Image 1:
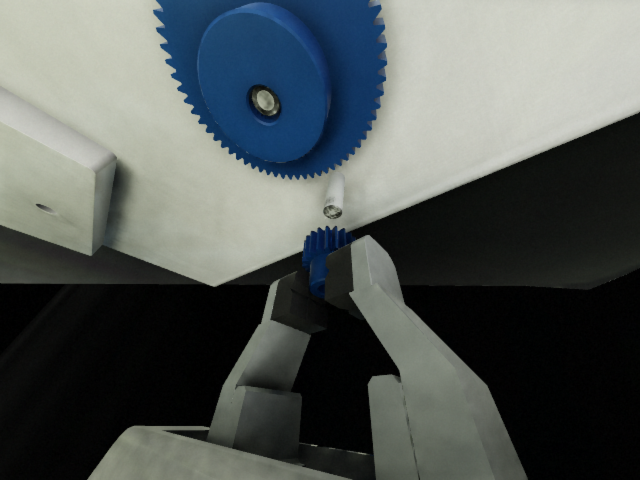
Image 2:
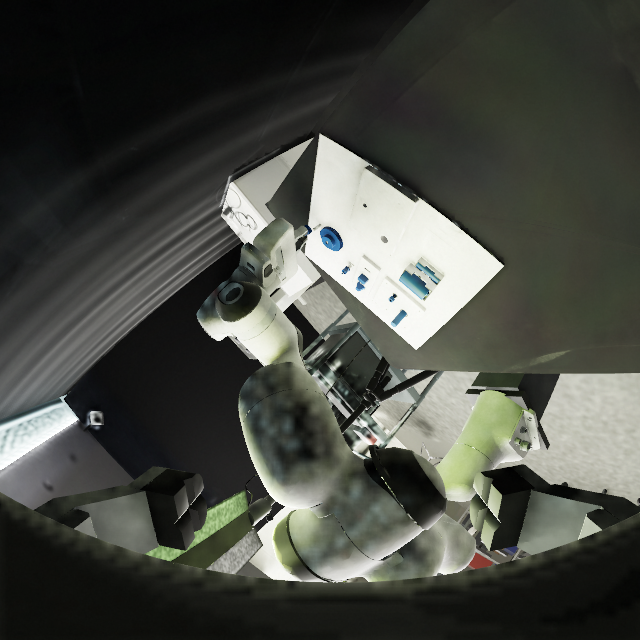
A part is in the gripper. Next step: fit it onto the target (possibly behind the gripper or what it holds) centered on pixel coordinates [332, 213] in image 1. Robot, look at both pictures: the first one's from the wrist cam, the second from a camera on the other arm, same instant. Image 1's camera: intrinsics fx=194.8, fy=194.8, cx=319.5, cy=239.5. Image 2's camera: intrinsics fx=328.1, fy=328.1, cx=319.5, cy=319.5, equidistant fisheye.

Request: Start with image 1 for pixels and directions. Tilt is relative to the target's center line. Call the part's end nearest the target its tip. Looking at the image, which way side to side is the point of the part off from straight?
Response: Left
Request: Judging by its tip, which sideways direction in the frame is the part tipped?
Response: Left
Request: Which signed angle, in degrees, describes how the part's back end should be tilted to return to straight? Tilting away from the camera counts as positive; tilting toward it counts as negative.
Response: +6°
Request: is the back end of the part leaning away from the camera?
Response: no
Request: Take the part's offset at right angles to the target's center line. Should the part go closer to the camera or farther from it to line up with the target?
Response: Closer
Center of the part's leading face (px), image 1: (330,244)
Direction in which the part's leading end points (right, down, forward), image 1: [0.03, -0.75, 0.66]
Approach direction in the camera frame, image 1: [0.13, -0.81, 0.57]
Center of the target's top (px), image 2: (313,229)
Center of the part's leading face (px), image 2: (308,228)
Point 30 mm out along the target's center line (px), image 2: (304,236)
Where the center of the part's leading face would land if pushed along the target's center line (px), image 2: (311,226)
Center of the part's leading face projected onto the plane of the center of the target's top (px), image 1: (332,227)
